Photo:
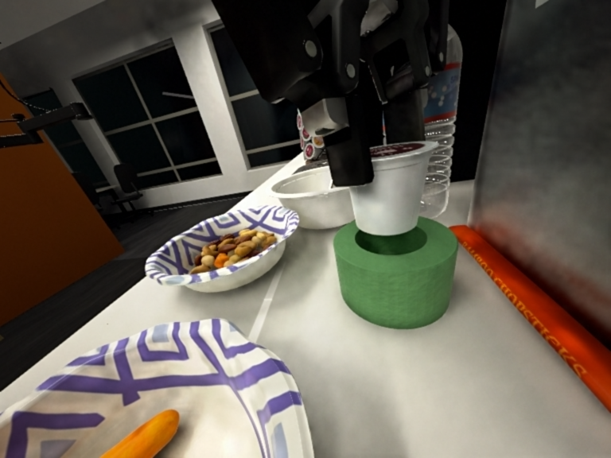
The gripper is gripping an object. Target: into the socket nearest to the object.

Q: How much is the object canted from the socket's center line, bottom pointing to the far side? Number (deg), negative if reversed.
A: -0.6
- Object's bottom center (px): x=385, y=223
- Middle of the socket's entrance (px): x=388, y=236
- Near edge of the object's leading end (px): x=385, y=236
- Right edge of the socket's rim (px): x=427, y=235
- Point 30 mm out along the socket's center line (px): x=387, y=192
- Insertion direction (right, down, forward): [0.20, 0.88, 0.43]
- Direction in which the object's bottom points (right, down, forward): [0.19, 0.89, 0.42]
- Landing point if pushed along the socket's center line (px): x=385, y=235
